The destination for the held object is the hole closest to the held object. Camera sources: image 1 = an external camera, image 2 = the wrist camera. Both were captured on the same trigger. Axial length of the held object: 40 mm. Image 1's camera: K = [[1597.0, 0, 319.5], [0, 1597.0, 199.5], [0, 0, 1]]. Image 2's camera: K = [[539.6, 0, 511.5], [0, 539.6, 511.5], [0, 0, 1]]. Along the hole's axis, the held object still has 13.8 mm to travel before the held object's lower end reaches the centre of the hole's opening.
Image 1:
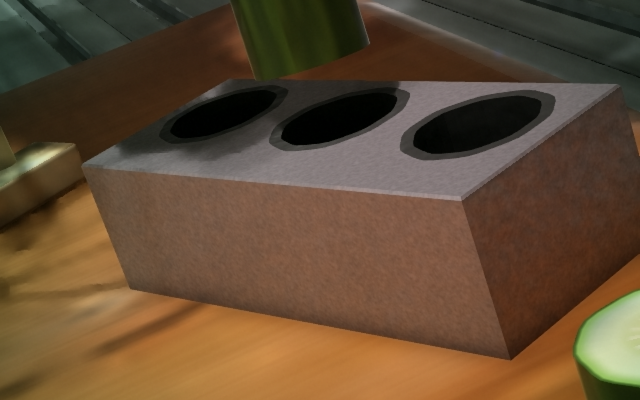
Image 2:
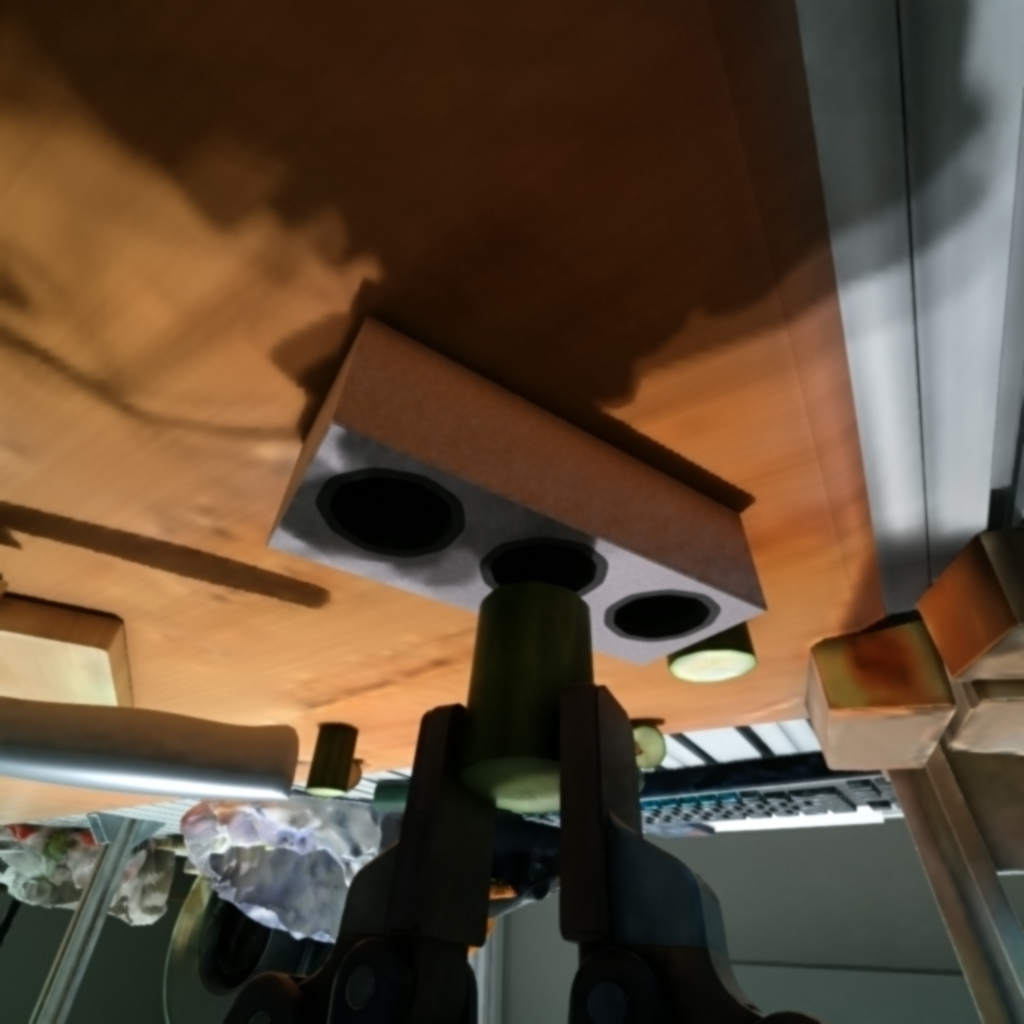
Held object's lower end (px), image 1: (311, 62)
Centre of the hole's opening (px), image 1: (338, 118)
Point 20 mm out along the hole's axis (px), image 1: (311, 37)
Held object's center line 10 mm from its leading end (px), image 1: (298, 19)
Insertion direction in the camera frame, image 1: [0.31, 0.89, 0.35]
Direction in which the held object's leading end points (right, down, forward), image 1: [0.30, 0.94, 0.18]
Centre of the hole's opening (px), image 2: (543, 573)
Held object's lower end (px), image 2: (534, 617)
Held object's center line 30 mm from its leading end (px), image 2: (530, 736)
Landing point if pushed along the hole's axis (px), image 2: (534, 569)
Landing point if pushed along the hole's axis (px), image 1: (330, 117)

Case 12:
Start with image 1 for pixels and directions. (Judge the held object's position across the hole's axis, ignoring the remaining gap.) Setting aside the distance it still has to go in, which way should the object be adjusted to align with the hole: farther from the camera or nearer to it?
Nearer

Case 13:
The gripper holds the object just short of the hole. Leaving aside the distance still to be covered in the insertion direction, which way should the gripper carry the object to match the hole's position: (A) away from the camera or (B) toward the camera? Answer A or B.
B

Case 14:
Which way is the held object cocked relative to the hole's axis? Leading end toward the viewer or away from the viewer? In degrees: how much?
Toward, 10°

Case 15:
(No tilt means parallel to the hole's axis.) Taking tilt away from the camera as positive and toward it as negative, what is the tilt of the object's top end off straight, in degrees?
+10°

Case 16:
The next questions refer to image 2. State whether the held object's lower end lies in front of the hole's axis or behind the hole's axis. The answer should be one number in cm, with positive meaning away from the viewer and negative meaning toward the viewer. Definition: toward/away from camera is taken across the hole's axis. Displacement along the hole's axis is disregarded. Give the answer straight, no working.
-0.22

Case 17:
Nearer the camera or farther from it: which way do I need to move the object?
Farther from it.
